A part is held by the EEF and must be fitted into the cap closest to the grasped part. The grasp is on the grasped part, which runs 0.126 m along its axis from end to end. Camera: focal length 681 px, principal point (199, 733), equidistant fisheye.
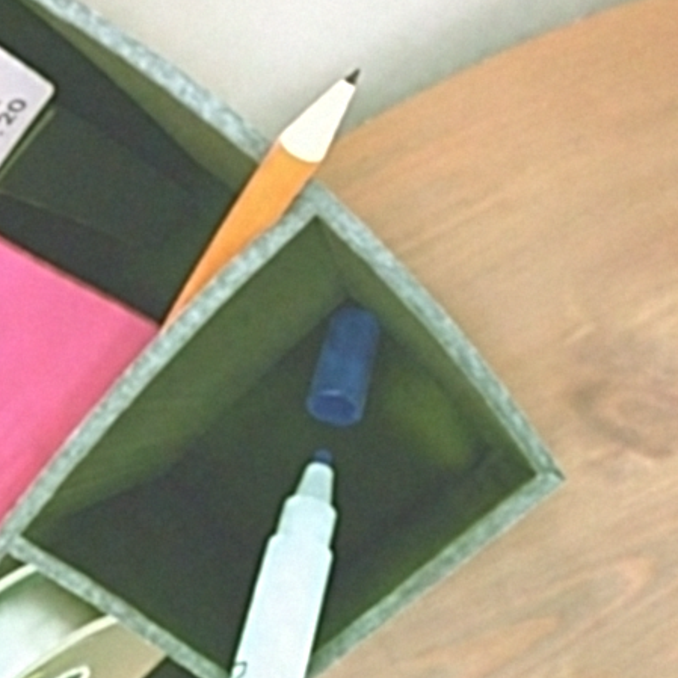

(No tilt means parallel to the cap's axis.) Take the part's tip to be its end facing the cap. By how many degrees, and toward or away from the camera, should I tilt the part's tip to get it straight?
3 degrees, toward the camera.

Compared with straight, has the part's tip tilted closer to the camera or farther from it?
Farther from the camera.

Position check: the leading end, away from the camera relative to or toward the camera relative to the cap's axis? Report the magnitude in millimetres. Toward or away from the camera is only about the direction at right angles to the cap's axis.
5 mm toward

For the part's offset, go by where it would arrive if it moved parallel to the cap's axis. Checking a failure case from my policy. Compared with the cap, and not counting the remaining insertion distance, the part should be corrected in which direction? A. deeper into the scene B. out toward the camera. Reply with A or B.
A

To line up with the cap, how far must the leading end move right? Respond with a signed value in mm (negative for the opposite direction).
0

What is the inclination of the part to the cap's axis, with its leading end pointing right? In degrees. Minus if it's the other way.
-1
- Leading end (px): (324, 453)
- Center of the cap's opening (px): (334, 408)
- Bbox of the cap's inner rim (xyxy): [311, 394, 356, 422]
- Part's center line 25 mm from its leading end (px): (303, 535)
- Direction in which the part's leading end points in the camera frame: [0.27, -0.94, 0.20]
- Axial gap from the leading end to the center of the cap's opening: 19 mm
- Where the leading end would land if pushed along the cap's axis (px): (338, 397)
